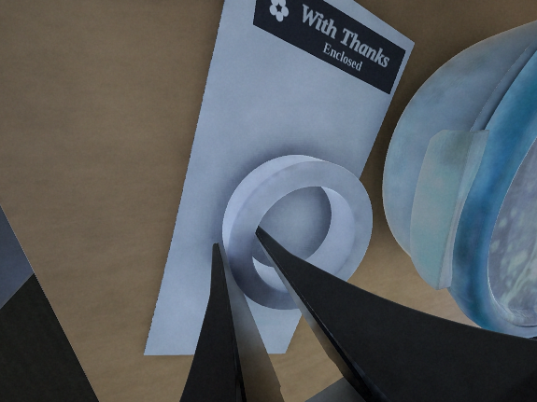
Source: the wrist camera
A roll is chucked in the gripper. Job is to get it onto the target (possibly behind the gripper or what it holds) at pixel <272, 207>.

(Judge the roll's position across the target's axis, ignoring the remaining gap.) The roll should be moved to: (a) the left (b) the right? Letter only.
a
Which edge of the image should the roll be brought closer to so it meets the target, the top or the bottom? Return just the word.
top
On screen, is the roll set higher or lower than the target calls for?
lower
